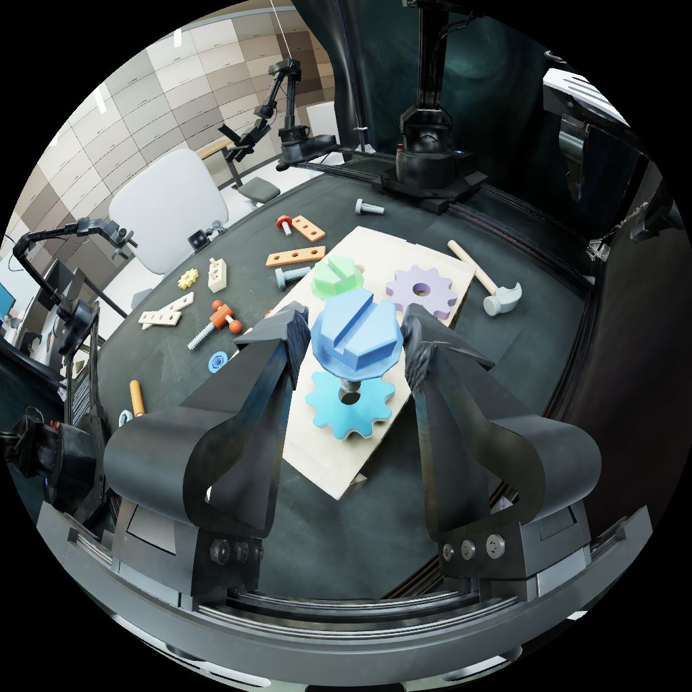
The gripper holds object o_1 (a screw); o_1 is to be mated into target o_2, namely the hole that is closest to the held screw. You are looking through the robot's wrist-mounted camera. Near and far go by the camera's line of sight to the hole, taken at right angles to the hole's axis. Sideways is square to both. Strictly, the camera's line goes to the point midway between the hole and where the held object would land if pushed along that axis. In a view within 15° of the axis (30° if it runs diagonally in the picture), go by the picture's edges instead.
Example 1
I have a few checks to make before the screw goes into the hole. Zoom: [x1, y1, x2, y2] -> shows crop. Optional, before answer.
[290, 330, 390, 430]
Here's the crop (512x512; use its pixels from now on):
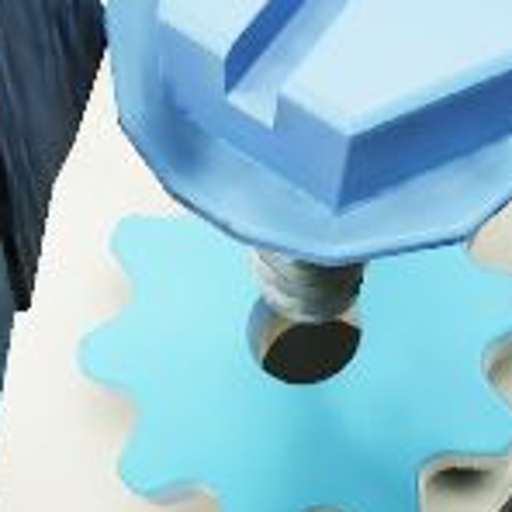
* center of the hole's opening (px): (304, 328)
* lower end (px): (310, 276)
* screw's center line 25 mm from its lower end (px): (328, 174)
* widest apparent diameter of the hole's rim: 116 px
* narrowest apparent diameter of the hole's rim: 108 px
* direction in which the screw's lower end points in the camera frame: [-0.05, 0.49, 0.87]
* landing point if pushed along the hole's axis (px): (327, 319)
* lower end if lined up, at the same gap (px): (284, 287)
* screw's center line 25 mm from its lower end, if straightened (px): (270, 176)
